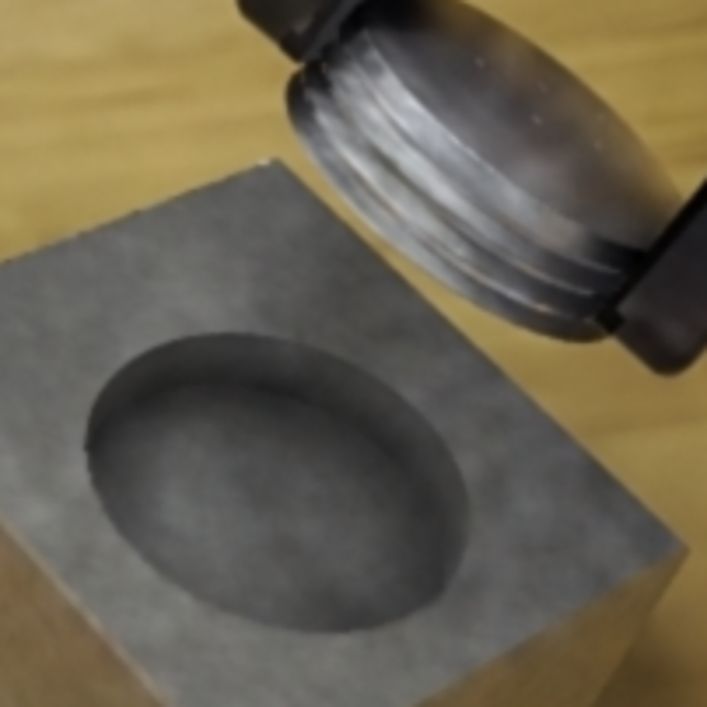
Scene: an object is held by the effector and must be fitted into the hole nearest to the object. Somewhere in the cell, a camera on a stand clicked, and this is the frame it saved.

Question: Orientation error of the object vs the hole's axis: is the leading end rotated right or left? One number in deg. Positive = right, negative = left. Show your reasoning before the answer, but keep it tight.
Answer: Leading end at (455, 199)
10 mm back along its center line: (538, 95)
If it were straight, that would be at (503, 94)
The difference has a component of 32.4 px right
At about 14.07 px/mm, that's 32.4 / 14.07 = 2.3 mm
Its tail end leans asin(2.3 / 10) = 13° that way, so its leading end points left
So: -13
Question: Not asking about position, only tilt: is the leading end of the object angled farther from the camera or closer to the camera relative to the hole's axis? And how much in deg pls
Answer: Closer, 15°
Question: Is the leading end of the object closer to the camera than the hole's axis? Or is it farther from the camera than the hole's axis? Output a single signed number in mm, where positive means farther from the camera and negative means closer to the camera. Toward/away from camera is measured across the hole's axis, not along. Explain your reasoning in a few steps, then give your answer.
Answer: Leading end at (455, 199), hole at (280, 475)
Gap along the axis ≈ 29.0 mm
Pushed straight in, it lands at (336, 461)
Its miss has a component of 35.6 px farther from the camera
Scale that way ≈ 8.39 px/mm
Offset = 35.6 / 8.39 = 4.2 mm
So: 4.2
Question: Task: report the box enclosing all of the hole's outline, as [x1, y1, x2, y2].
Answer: [85, 333, 470, 632]
